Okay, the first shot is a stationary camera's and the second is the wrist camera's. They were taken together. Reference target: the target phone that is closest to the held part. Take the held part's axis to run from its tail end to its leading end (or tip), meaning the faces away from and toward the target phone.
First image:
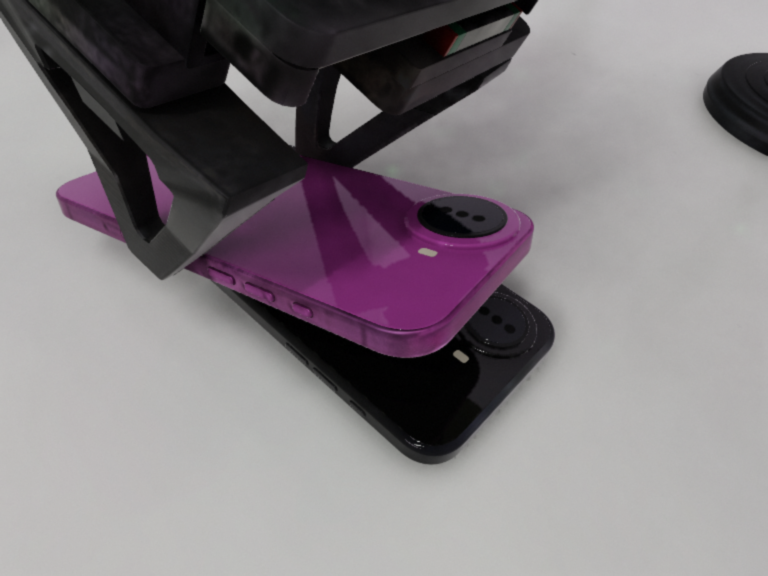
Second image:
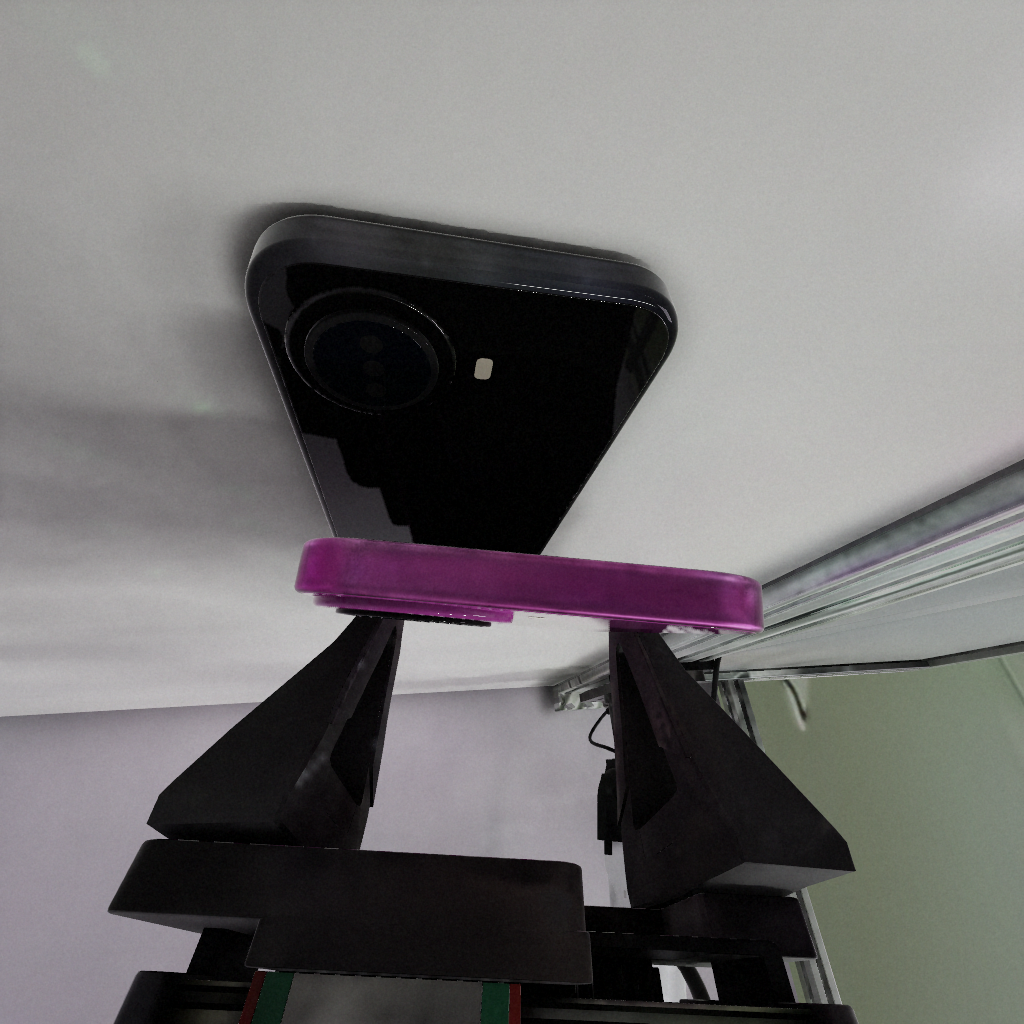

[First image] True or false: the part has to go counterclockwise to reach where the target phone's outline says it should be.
False.

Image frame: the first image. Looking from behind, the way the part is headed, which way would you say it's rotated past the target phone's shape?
Counterclockwise.

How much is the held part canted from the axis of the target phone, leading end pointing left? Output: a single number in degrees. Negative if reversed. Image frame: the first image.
-5

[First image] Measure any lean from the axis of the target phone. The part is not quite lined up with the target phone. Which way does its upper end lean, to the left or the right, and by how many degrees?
To the left, 5°

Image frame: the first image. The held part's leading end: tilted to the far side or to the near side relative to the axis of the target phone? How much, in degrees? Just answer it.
Near side, 15°

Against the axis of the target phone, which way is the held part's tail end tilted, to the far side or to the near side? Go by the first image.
Far side

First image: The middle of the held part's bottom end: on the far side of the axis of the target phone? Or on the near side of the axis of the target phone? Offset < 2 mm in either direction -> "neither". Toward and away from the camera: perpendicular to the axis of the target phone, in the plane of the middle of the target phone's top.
Near side

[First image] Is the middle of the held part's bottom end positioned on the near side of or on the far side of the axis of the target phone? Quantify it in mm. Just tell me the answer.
Near side, 5 mm
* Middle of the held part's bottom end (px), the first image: (281, 224)
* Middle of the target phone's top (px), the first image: (342, 261)
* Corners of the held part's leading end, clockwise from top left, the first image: (48, 211), (210, 148), (543, 238), (422, 374)
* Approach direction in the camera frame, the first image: [-0.09, 0.66, 0.74]
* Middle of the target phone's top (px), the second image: (451, 511)
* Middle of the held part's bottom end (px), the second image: (513, 594)
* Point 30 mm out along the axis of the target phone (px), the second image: (453, 613)
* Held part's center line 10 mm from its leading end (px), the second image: (510, 629)
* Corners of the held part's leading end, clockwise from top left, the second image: (273, 528), (799, 576), (582, 613), (427, 600)
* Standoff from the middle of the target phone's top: 22 mm
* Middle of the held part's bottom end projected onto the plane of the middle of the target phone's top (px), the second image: (507, 527)
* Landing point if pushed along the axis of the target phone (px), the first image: (284, 271)

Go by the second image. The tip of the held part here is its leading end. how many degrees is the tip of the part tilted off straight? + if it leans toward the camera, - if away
+13°

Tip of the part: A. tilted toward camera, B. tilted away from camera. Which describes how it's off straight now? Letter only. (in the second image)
A
